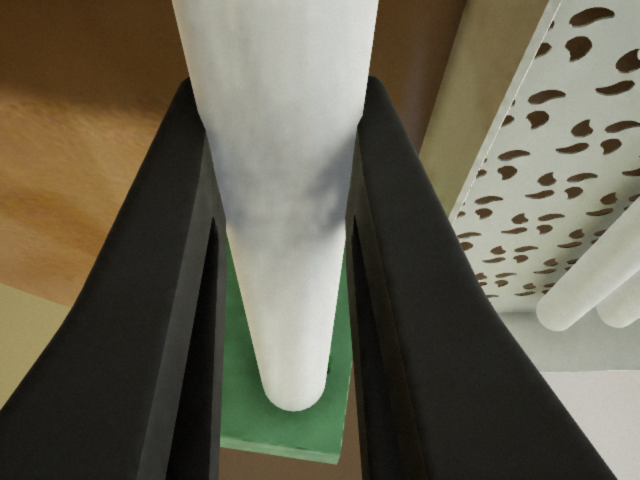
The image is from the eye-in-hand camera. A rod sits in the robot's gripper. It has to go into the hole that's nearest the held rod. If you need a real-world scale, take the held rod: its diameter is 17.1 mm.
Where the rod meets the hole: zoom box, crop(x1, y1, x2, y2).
crop(180, 290, 370, 480)
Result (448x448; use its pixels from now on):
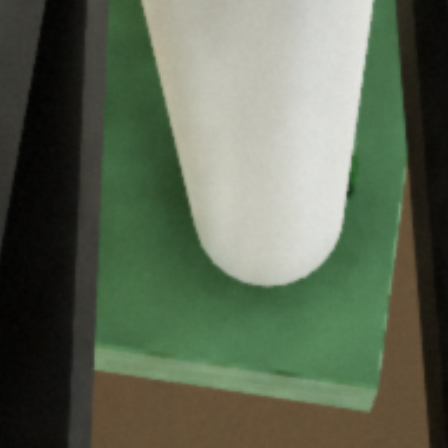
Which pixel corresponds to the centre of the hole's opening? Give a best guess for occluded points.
(282, 160)
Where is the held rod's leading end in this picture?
(268, 210)
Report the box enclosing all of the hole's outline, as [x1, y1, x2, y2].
[205, 85, 359, 237]
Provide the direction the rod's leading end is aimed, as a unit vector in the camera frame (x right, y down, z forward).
[-0.02, 0.41, 0.91]
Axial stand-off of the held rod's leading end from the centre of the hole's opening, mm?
Can't tell exactly from nearly end-on: probably 0 to 9 mm. A side view would help.
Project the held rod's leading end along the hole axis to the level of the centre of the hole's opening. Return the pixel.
(269, 217)
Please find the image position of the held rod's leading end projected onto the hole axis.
(281, 151)
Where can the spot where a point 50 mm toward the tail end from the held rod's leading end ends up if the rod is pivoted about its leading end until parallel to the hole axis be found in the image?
(256, 91)
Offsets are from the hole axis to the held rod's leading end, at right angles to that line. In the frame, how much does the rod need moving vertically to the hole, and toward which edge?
6.8 mm, toward the top edge
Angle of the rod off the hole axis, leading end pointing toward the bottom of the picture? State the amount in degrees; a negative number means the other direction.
1
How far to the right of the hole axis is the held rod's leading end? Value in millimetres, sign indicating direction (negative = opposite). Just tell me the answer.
-1.4
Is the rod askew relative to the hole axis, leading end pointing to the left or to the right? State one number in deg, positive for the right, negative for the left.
-1
